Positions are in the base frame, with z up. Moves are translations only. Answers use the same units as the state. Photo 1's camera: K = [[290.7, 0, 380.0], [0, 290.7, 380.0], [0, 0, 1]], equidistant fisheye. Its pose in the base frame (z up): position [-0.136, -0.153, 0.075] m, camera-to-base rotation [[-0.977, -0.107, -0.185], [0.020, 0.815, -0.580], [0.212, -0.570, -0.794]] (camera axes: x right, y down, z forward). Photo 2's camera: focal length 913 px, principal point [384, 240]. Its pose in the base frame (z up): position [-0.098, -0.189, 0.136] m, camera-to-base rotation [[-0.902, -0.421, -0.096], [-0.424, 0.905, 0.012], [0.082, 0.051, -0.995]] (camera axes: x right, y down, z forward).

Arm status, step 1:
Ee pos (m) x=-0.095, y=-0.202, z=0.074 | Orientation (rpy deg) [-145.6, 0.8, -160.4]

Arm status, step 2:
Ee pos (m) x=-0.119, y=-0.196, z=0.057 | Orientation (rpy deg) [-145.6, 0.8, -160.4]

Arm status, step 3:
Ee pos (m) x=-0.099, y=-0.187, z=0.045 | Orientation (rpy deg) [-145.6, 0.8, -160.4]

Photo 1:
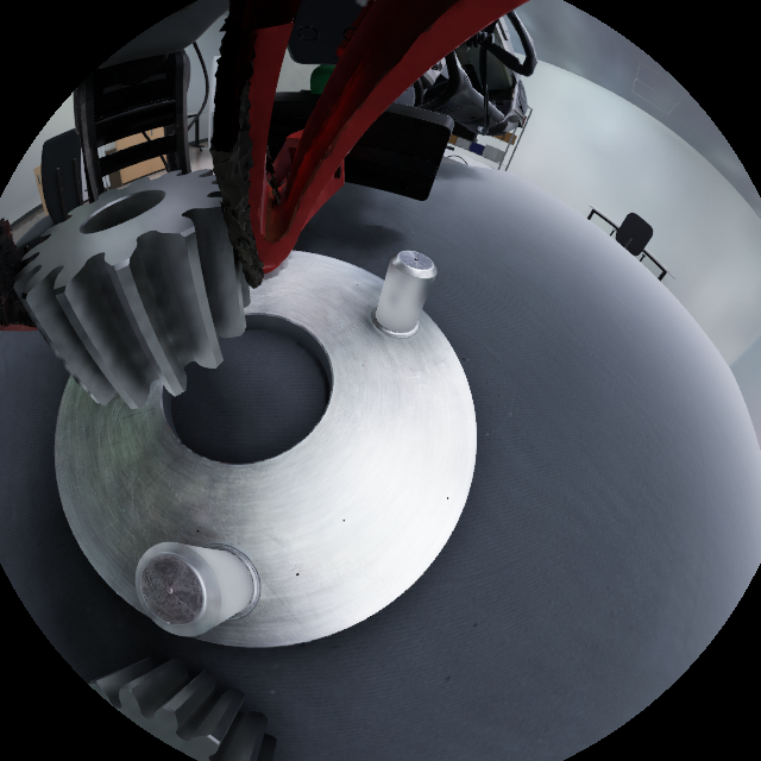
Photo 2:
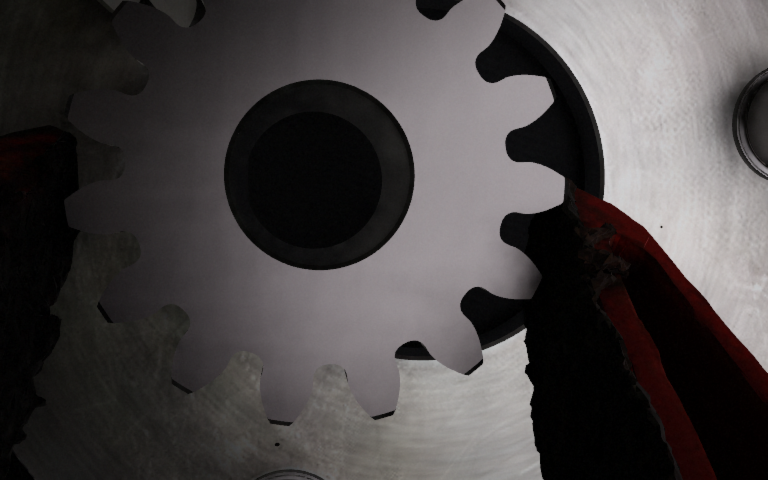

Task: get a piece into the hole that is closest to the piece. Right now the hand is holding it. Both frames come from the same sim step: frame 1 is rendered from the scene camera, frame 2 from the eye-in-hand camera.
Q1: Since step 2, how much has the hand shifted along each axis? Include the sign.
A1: x=0.020, y=0.009, z=-0.012
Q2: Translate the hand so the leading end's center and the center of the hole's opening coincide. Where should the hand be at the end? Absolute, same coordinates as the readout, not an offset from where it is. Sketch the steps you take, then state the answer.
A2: Now at x=-0.099, y=-0.187, z=0.045
Move by x=-0.014, y=-0.007, z=-0.027
x: -0.099 - 0.014 = -0.113
y: -0.187 - 0.007 = -0.194
z: 0.045 - 0.027 = 0.018
Answer: x=-0.113, y=-0.194, z=0.018
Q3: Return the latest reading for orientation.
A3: [-145.6, 0.8, -160.4]
